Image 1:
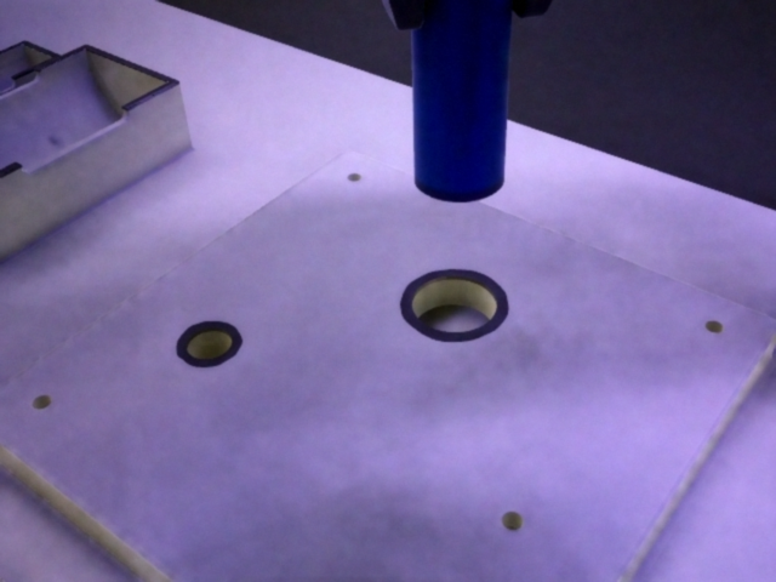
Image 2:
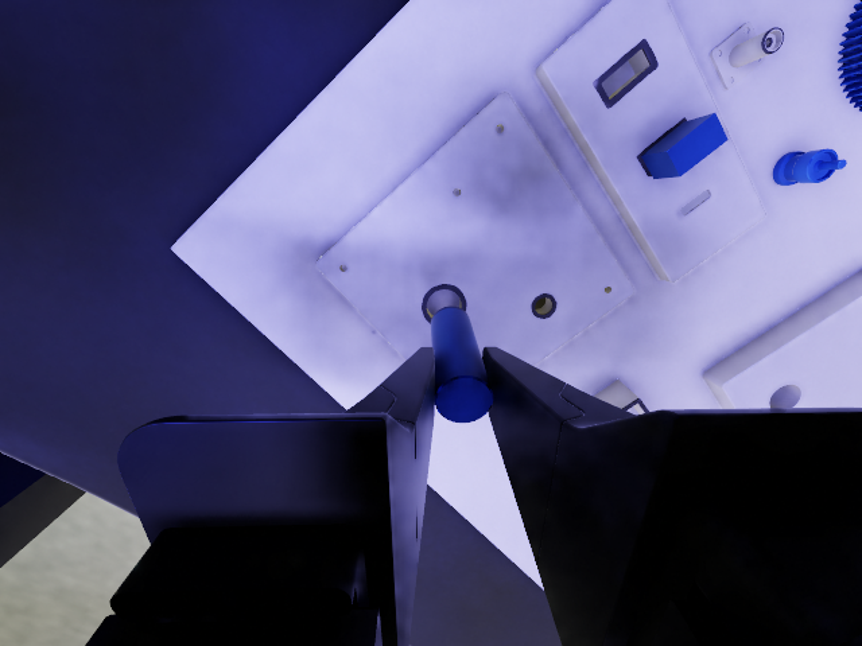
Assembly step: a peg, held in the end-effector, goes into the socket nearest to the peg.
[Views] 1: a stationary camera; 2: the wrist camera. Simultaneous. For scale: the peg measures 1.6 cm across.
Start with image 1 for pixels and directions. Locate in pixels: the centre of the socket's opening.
(454, 303)
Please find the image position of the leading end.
(459, 181)
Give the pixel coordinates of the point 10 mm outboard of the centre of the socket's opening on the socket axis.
(455, 264)
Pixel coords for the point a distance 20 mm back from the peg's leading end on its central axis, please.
(460, 74)
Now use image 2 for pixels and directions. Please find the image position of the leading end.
(450, 324)
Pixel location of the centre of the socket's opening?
(444, 306)
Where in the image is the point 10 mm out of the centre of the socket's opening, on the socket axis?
(445, 312)
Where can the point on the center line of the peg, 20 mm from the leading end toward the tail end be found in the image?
(454, 348)
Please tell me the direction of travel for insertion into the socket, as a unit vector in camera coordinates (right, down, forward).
[-0.04, -0.33, 0.94]
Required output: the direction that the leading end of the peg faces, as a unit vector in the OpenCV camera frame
[-0.02, -0.42, 0.91]
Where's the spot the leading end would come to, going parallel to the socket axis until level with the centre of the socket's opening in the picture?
(444, 303)
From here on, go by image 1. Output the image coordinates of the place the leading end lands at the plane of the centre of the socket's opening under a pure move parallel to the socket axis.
(455, 308)
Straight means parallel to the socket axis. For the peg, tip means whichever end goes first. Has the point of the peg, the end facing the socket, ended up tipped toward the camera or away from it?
Toward the camera
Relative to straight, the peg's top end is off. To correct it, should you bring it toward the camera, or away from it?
toward
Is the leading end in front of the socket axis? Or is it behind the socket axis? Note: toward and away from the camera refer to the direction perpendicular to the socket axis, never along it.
in front
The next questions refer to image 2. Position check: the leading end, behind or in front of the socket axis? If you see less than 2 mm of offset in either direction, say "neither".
neither
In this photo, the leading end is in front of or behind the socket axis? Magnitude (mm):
in front, 1.5 mm
